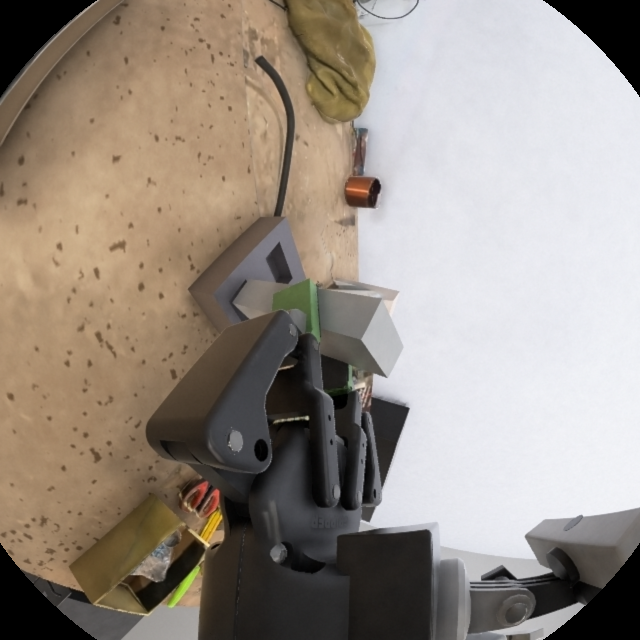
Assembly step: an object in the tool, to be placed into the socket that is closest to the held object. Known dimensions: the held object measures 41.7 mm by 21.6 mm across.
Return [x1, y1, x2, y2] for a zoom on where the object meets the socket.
[160, 200, 470, 510]
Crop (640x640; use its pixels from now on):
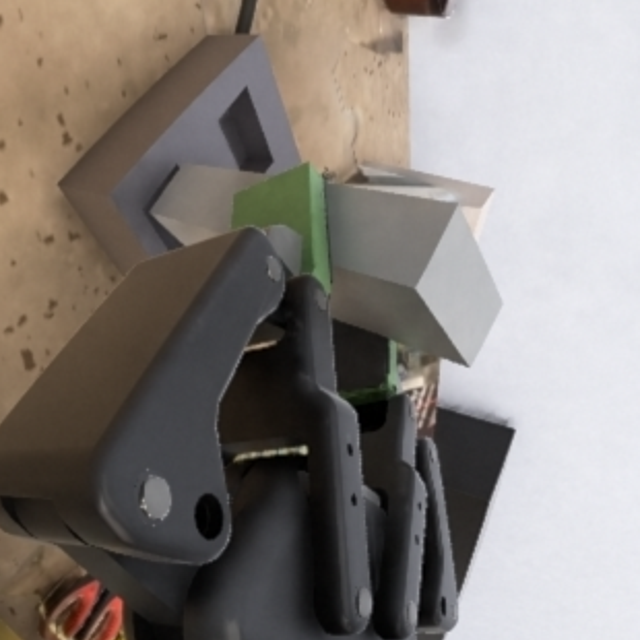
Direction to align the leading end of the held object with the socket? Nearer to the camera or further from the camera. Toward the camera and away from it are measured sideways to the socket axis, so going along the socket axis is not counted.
Further
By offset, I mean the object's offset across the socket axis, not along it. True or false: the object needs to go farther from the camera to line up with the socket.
True
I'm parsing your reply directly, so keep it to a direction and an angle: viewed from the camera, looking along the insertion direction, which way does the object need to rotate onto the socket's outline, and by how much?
clockwise 8°
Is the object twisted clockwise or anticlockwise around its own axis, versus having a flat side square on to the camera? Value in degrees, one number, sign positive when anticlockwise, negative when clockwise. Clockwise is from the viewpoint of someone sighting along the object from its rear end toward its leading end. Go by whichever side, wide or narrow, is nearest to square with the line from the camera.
-26
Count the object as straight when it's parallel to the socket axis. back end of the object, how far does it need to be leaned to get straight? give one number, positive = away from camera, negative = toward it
+17°
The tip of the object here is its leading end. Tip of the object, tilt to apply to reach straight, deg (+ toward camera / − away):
17°
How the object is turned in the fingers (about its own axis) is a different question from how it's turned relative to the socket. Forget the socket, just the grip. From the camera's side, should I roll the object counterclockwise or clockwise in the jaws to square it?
clockwise
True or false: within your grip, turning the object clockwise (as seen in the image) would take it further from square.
False
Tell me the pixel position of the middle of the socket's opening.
[181, 225]
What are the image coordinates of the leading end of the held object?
[200, 222]
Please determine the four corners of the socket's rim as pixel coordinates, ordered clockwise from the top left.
[177, 163], [216, 239], [187, 281], [140, 207]
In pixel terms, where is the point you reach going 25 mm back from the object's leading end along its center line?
[241, 234]
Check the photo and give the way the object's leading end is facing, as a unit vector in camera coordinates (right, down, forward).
[-0.72, -0.19, 0.67]
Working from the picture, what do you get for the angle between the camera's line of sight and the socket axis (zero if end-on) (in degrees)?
49
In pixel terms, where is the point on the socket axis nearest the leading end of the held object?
[203, 230]
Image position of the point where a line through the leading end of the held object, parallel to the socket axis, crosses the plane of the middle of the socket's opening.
[178, 217]
